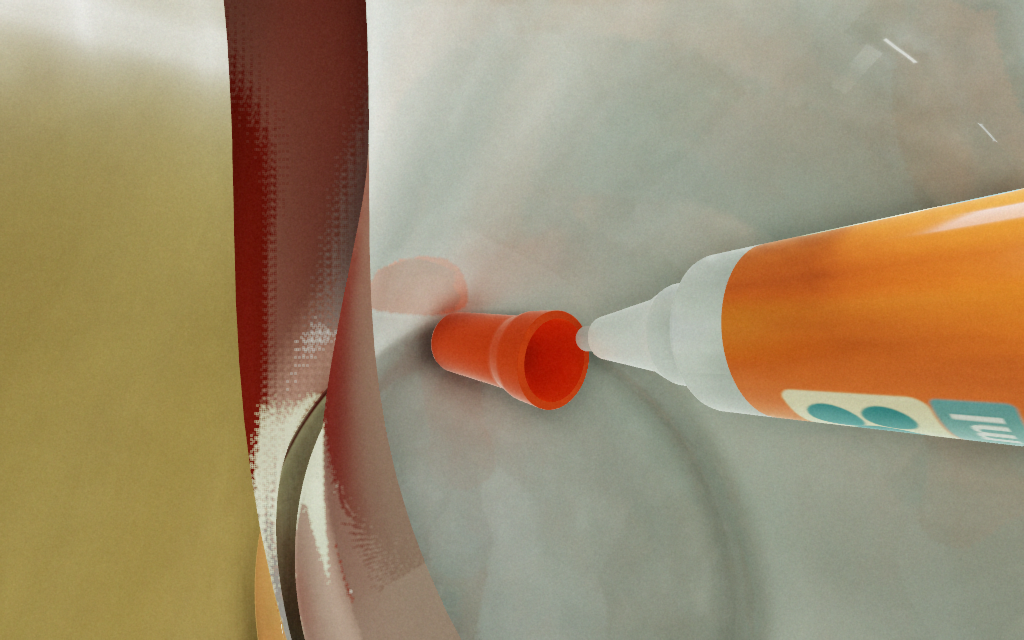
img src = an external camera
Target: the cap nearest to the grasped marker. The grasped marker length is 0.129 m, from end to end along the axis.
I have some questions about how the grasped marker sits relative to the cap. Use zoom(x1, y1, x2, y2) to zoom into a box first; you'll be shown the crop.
zoom(460, 180, 800, 520)
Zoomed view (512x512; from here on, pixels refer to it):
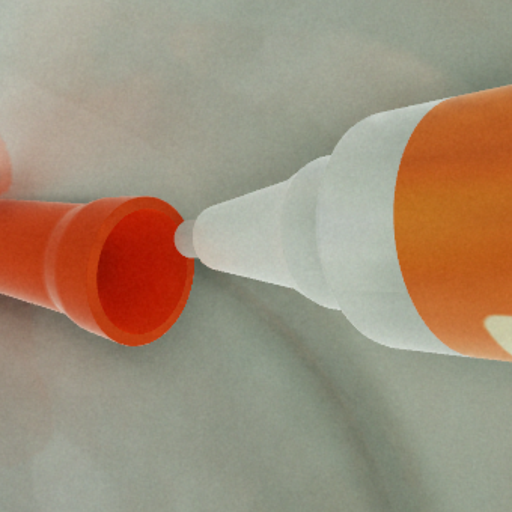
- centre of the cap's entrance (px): (144, 271)
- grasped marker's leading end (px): (184, 239)
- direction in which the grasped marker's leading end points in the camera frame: [-0.48, 0.06, 0.87]
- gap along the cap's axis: 2.6 mm
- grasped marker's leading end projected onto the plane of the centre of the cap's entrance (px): (166, 236)

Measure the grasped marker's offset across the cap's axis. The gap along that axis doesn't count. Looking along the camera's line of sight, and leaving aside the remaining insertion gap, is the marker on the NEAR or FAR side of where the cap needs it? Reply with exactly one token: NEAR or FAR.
FAR

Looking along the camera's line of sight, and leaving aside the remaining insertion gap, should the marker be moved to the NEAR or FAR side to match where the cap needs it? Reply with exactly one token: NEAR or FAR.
NEAR

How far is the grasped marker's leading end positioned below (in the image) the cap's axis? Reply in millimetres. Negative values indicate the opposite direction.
-3.9

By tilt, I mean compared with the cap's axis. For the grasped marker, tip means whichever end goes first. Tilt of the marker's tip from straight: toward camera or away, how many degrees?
Away, 11.7°

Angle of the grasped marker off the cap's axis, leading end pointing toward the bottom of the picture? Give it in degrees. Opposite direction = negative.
6.0

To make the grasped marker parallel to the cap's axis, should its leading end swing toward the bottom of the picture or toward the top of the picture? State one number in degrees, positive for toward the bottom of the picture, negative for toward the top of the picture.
-6.0
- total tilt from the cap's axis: 13.1 deg
